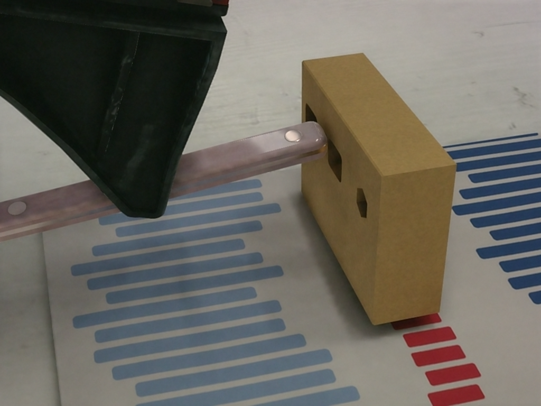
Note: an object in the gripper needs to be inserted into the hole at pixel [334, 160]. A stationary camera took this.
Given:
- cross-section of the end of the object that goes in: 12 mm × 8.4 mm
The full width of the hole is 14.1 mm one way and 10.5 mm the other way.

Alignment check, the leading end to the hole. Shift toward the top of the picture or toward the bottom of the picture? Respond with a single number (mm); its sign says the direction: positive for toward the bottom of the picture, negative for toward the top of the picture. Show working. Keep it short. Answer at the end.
Leading end at [326, 136], hole at [334, 160]
Gap along the axis ≈ 0.3 mm
Pushed straight in, it lands at [327, 136]
Its miss has a component of 24.5 px toward the top of the picture
Scale that way ≈ 3.03 px/mm
Offset = 24.5 / 3.03 = 8.1 mm
Answer: 8.1

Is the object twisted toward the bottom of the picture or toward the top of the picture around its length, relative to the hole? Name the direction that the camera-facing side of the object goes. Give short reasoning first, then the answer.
Across its leading end, its midline runs from [325, 129] to [327, 144]
Matched to the hole, that would run from [325, 127] to [327, 145]
So it's rolled about 11° toward the bottom of the picture
Answer: down

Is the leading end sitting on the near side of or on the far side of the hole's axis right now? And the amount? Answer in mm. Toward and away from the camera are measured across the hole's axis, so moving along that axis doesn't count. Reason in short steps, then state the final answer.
Leading end at [326, 136], hole at [334, 160]
Gap along the axis ≈ 0.3 mm
Pushed straight in, it lands at [327, 136]
Its miss has a component of 4.0 px to the far side
Scale that way ≈ 0.85 px/mm
Offset = 4.0 / 0.85 = 4.7 mm
Answer: far side, 4.7 mm

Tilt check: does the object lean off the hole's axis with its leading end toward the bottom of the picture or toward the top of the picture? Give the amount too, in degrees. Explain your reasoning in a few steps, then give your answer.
Leading end at [326, 136]
50 mm back along its center line: [180, 175]
If it were straight, that would be at [178, 158]
The difference has a component of 16.6 px toward the bottom of the picture
At about 3.09 px/mm, that's 16.6 / 3.09 = 5.4 mm
Its back end leans asin(5.4 / 50) = 6° that way, so its leading end points toward the top of the picture
Answer: up, 6°

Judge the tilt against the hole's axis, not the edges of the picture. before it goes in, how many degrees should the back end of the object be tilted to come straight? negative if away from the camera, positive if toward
+6°

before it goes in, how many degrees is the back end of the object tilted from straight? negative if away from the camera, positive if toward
-6°
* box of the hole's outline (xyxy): [327, 135, 342, 184]
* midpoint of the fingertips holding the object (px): [113, 197]
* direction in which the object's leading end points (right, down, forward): [0.96, -0.26, 0.09]
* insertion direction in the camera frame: [0.97, -0.16, 0.21]
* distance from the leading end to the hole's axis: 9.4 mm
